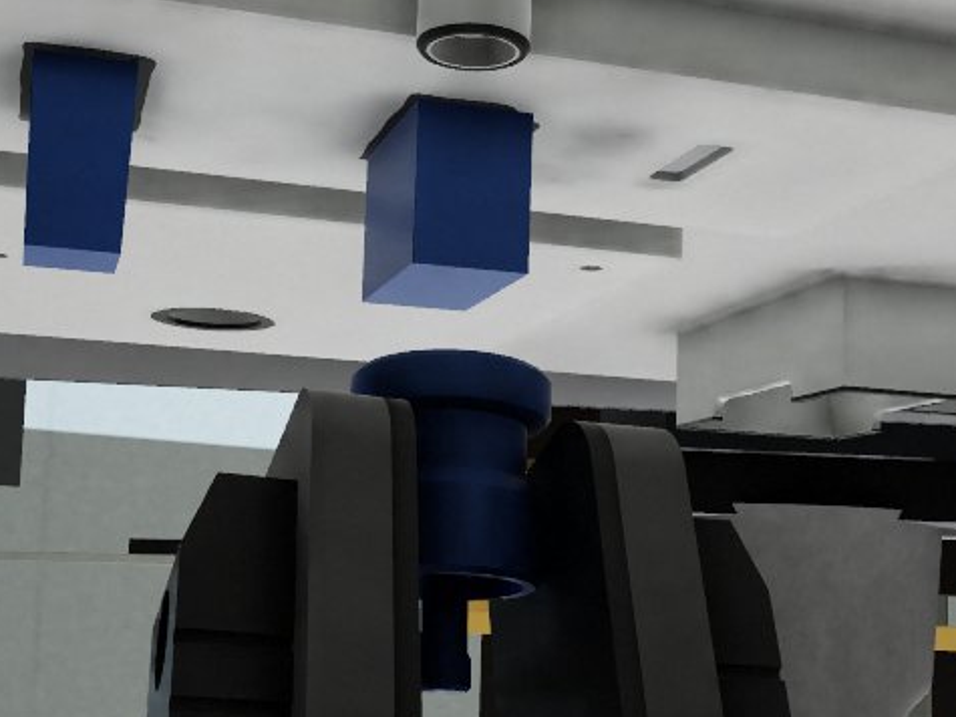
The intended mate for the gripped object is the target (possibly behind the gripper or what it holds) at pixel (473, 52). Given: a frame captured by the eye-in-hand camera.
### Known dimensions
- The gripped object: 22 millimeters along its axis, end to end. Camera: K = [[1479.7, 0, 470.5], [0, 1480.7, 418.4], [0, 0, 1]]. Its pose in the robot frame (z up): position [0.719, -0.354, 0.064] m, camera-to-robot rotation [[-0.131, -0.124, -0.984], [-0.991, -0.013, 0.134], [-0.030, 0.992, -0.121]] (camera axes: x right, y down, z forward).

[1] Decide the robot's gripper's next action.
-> Tilt the gripped object's tail end 9° away from the camera, pivoting on its leading end. Move the gripped object 0.8 mm right. Then slide it straight on.

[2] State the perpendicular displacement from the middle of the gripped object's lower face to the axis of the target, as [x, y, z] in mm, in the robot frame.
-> [0.1, -0.9, 0.0]

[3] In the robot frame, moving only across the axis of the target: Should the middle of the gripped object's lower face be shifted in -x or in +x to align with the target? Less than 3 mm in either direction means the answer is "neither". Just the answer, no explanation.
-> neither

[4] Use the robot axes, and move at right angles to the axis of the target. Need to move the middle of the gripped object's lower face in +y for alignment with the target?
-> No

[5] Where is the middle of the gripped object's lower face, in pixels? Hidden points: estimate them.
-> (451, 378)

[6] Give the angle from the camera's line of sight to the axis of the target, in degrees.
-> 69°

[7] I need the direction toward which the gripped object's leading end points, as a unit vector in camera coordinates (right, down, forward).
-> [0.02, -0.96, 0.27]

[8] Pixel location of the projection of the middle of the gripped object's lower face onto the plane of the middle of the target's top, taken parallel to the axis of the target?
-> (461, 53)
